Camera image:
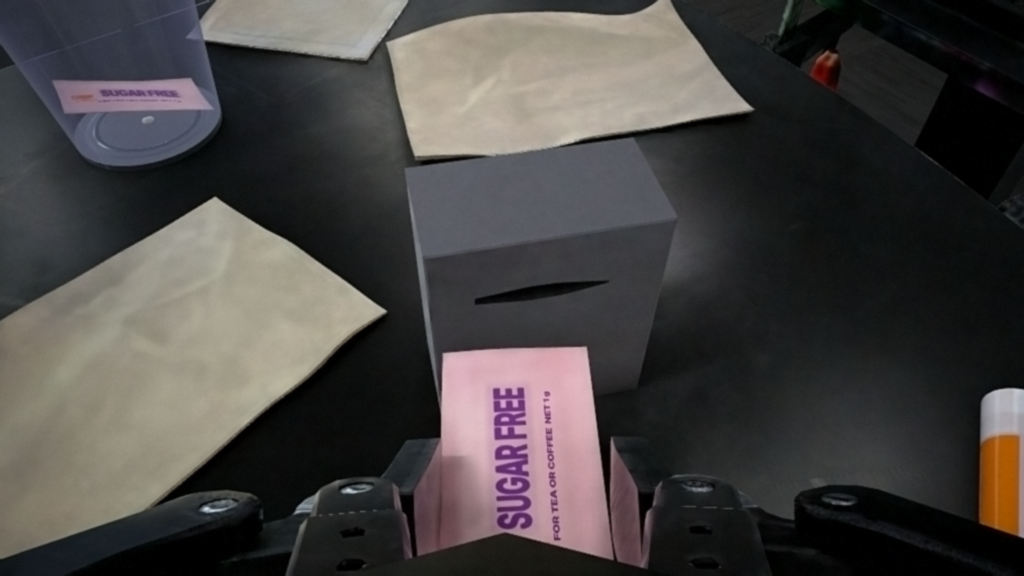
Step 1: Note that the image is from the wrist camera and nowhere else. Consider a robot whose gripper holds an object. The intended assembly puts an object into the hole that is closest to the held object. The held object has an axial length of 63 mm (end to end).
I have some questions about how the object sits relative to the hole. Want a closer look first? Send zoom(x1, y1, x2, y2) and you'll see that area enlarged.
zoom(290, 106, 760, 576)
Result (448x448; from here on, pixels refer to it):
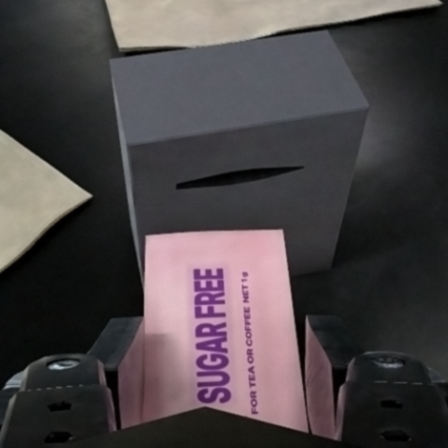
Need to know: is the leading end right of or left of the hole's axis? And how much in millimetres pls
left, 11.3 mm
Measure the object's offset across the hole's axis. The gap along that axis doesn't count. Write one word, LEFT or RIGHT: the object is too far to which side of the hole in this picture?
LEFT
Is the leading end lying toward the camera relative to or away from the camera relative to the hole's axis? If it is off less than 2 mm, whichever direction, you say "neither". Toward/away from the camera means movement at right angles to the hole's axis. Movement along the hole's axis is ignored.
toward
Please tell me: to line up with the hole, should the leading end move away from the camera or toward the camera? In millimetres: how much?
away, 10.0 mm
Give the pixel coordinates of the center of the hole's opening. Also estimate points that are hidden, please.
(241, 176)
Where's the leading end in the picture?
(214, 231)
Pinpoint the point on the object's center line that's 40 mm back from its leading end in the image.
(222, 383)
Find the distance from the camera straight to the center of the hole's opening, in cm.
19.7 cm
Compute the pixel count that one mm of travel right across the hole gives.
3.5
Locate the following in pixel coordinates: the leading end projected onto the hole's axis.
(262, 239)
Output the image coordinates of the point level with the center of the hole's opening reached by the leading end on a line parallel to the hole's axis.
(196, 166)
